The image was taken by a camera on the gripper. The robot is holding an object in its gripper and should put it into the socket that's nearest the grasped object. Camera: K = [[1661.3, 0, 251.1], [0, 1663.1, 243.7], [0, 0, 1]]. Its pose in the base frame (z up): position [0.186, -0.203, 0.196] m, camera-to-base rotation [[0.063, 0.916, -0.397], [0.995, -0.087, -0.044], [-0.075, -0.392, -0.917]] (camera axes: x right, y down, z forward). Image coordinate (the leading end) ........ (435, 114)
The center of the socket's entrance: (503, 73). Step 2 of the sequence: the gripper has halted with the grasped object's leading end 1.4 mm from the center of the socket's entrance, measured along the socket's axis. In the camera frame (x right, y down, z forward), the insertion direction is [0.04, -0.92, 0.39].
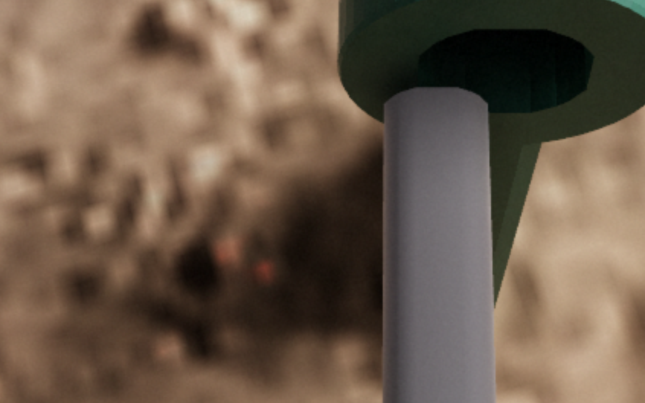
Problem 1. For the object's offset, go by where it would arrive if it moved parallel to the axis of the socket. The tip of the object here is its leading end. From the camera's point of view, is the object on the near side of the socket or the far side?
The far side.
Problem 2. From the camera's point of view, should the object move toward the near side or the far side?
Toward the near side.
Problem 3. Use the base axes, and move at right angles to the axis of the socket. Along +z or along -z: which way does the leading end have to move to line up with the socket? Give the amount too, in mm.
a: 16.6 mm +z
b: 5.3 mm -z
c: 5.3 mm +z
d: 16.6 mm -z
c
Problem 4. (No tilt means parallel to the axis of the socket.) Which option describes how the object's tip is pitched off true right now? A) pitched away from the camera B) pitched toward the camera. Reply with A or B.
A
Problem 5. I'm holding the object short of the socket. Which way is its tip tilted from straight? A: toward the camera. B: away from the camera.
B
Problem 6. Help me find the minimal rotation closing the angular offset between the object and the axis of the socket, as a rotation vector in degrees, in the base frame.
[0, 4, 0]
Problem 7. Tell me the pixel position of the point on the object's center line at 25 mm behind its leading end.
(437, 369)
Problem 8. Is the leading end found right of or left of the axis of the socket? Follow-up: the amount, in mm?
Left, 6.1 mm
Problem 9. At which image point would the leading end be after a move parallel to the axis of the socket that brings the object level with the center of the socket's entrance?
(435, 101)
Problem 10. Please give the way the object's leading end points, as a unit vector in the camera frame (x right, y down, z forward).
[0.04, -0.89, 0.45]
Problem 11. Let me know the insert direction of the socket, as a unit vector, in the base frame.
[-0.99, 0.10, 0.00]
